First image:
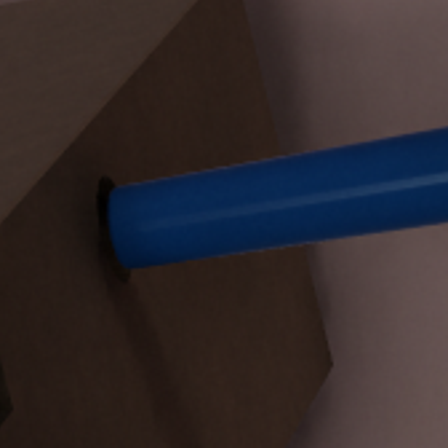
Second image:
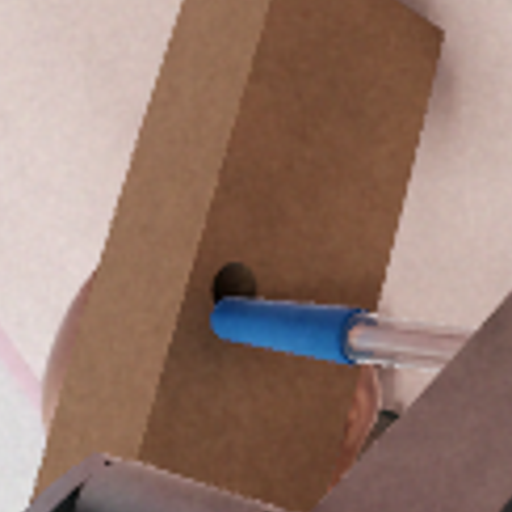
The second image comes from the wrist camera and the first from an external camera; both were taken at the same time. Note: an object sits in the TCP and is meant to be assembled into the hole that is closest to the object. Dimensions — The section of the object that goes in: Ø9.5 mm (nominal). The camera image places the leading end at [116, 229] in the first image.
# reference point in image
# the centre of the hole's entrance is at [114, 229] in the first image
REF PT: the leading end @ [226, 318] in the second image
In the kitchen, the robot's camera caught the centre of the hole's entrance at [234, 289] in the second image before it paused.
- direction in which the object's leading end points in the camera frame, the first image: [-0.96, 0.15, 0.22]
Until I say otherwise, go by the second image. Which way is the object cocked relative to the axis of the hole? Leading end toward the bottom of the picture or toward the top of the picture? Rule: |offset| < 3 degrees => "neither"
neither
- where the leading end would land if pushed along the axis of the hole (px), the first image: [98, 232]
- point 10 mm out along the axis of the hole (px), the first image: [204, 211]
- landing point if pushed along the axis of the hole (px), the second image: [220, 317]
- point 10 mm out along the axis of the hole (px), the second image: [261, 292]
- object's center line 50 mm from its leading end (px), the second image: [395, 341]
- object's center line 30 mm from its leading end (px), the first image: [395, 183]
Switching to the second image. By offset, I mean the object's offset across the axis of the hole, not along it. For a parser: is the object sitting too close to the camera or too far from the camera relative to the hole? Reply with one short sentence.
It is too close to the camera.
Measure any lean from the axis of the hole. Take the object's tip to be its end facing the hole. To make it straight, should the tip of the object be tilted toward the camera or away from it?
The tip should be tilted 2° away from the camera.
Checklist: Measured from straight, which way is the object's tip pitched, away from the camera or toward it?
The tip is pitched 2° toward the camera.
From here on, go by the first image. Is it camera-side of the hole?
Yes.
